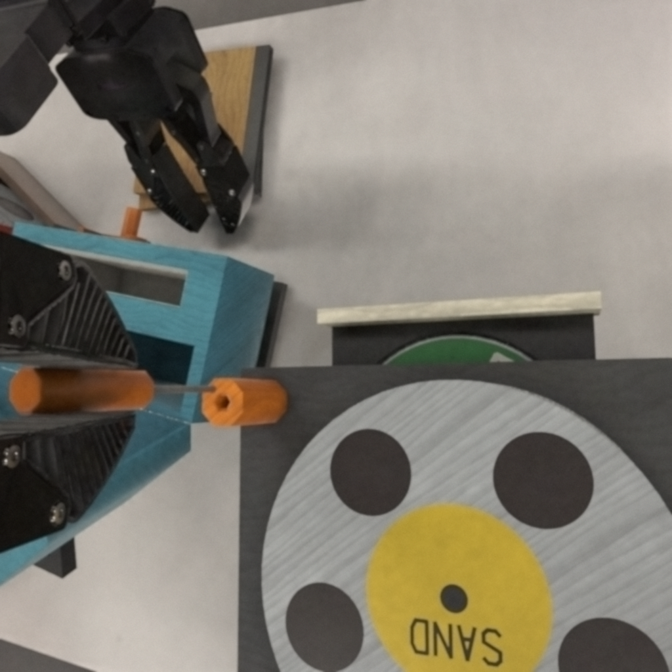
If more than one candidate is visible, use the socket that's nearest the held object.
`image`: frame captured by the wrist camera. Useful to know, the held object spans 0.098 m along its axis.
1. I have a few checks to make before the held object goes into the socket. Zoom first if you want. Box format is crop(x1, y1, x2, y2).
crop(160, 350, 260, 450)
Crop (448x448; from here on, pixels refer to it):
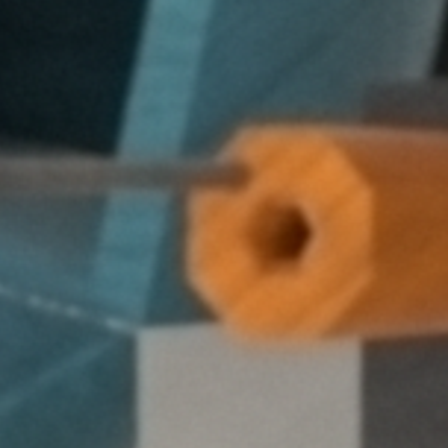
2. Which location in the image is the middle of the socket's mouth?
[278, 234]
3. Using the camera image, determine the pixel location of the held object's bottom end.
[245, 175]
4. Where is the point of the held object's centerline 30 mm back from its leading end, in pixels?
[51, 176]
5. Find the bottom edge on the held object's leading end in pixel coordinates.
[244, 192]
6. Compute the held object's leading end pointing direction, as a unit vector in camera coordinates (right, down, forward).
[0.40, 0.08, 0.92]
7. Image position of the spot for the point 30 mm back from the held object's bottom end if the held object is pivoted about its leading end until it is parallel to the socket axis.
[57, 172]
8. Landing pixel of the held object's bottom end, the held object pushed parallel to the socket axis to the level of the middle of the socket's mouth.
[280, 176]
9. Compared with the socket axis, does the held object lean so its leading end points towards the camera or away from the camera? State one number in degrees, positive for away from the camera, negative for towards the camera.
-1.4
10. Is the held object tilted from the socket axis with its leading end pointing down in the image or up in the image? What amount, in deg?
Up, 0.8°
